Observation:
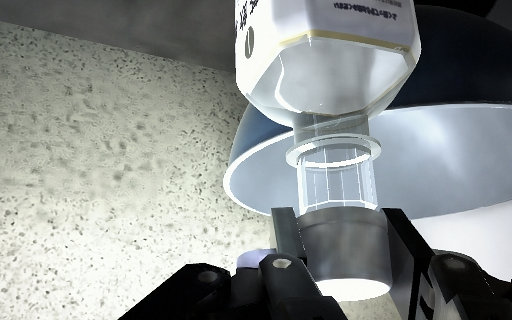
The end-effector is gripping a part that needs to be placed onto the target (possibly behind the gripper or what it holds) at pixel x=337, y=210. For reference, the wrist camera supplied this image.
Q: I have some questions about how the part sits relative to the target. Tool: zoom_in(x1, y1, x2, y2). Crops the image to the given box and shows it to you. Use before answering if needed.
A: zoom_in(260, 150, 430, 320)
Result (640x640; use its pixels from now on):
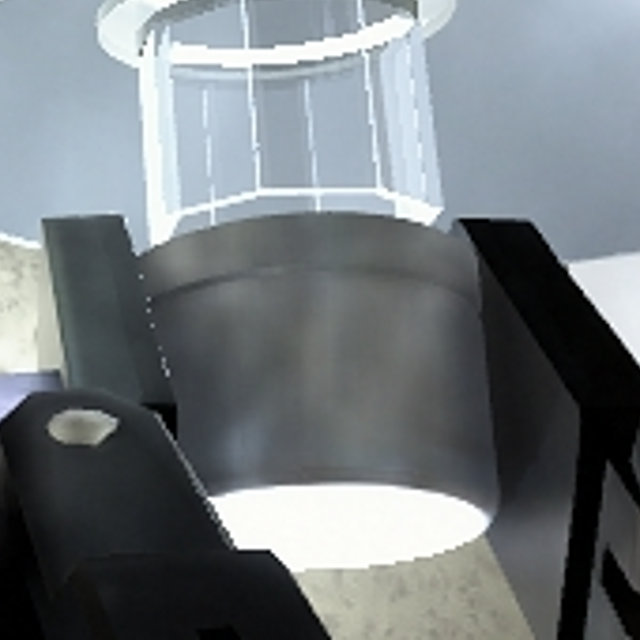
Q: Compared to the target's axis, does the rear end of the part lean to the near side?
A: Yes
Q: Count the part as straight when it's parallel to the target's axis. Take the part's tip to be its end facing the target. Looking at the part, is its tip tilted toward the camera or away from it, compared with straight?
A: away
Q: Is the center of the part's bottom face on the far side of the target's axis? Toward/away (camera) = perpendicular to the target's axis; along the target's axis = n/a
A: No
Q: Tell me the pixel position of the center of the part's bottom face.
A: [292, 282]
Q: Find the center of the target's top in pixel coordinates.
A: [292, 228]
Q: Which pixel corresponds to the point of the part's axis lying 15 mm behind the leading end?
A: [307, 450]
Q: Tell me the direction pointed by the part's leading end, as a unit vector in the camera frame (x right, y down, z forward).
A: [0.00, -0.87, 0.49]
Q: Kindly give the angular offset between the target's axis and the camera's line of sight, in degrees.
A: 76
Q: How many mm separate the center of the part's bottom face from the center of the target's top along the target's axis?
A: 5.6 mm
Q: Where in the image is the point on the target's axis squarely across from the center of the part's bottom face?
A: [297, 290]
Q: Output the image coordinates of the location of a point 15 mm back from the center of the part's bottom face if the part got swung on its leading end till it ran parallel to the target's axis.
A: [307, 456]
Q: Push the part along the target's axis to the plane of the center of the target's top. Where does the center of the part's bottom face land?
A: [287, 219]
